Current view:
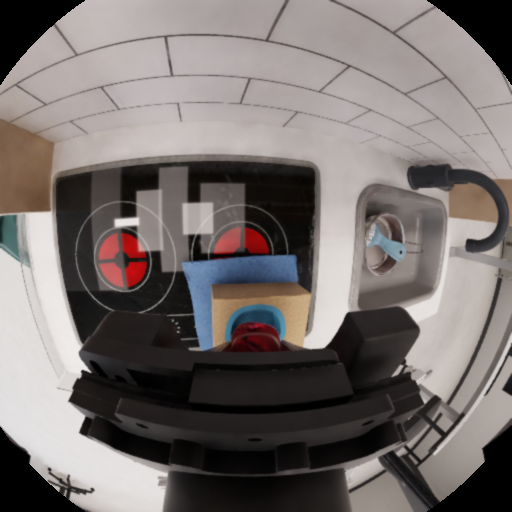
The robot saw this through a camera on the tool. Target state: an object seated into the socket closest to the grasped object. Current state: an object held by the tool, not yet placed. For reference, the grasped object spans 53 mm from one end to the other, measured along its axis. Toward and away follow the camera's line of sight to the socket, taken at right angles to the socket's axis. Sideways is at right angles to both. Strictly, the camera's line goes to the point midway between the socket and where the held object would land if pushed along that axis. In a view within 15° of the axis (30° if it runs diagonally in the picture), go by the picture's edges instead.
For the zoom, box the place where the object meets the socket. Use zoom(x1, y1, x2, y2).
zoom(190, 270, 300, 380)
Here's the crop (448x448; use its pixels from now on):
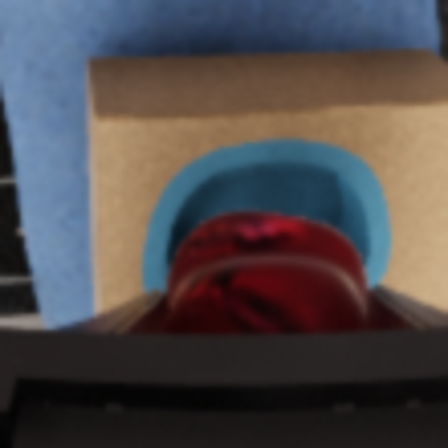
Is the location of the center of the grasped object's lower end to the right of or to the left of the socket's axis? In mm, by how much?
left, 3.3 mm
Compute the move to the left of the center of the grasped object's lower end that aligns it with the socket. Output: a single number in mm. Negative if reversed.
-3.3
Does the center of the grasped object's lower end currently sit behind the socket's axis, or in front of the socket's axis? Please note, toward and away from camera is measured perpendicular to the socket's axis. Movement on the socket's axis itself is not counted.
behind
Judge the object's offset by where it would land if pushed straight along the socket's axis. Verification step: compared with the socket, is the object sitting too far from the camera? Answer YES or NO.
YES
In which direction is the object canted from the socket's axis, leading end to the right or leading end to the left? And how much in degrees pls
right, 15°
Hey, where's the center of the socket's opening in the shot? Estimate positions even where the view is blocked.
x=269, y=253
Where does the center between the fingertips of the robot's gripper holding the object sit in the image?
x=261, y=306
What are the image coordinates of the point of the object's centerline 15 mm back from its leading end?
x=264, y=331
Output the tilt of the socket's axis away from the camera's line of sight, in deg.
34°
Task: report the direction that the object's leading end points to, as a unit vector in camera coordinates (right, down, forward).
[-0.01, -0.29, 0.96]
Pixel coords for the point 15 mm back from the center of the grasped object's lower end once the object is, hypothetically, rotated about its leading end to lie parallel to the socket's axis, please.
x=283, y=324
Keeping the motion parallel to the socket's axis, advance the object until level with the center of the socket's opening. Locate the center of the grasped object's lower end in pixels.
x=257, y=267
